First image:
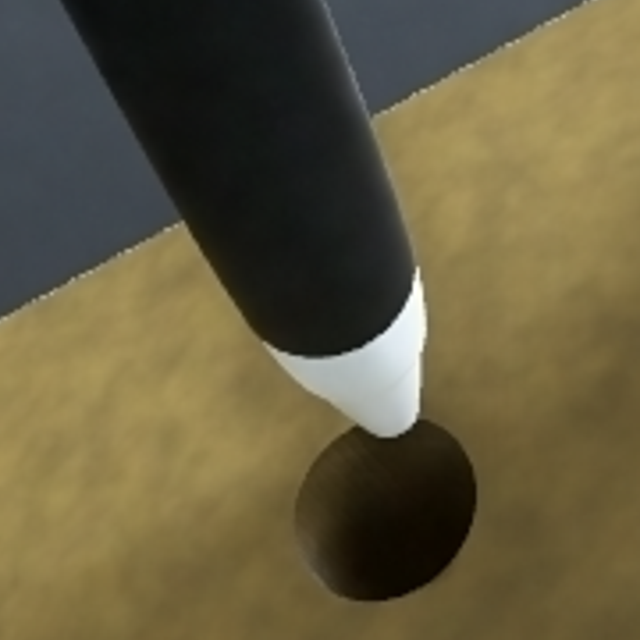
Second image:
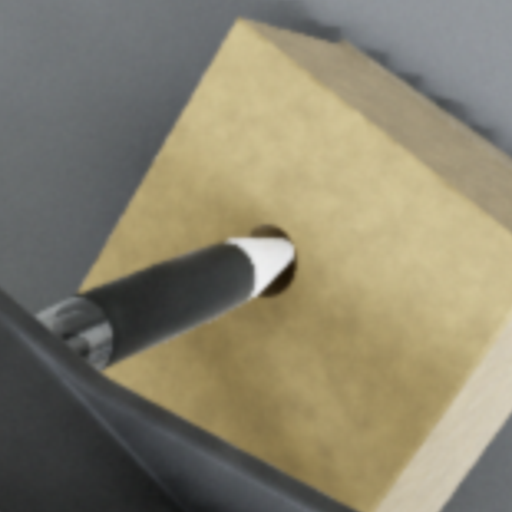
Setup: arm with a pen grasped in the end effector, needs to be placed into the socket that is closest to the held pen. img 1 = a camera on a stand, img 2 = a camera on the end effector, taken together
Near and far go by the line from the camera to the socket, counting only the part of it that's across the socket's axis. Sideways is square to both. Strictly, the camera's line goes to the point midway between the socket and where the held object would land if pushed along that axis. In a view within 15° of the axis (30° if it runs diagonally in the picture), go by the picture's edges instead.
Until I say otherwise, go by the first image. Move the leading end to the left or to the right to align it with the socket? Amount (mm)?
left, 4.4 mm
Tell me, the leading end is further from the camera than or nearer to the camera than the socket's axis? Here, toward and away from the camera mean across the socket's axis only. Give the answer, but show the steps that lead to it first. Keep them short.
The first image: leading end at (389,411), socket at (383,505)
The second image: leading end at (284,250), socket at (266,260)
Let g be the gap along the axis, d the offset away from the first image's camera, and s the offset to the right in the first image
s ≈ 4.4 mm
In the first image it looks 4.1 mm out along the axis: 0.54 g + 0.84 d - 0.03 s = 4.1
In the second image it looks -3.3 mm out along the axis: 0.56 g - 0.32 d - 0.76 s = -3.3
Solving: g = 2.2 mm, d = 3.6 mm
=> further
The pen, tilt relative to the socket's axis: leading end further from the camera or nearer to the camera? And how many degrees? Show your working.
If it were straight, the pen would be seen about 35° from end-on
It's seen about 27° from end-on
Its back end leans 35 - 27 = 8° nearer to the camera, so its leading end points further from the camera
=> further, 8°
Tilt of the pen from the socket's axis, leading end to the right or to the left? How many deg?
left, 6°
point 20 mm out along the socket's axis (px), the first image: (250,363)
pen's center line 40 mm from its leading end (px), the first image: (219,48)
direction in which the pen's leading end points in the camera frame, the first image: [0.24, 0.56, 0.79]
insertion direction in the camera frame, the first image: [0.41, 0.57, 0.71]
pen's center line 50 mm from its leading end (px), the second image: (101,326)
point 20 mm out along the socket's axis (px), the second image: (197,264)
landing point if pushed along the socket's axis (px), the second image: (291,249)
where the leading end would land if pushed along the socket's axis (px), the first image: (401,425)
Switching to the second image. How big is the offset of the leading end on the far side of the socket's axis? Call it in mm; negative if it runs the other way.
-5.5
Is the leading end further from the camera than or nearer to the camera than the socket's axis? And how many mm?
nearer, 5.5 mm
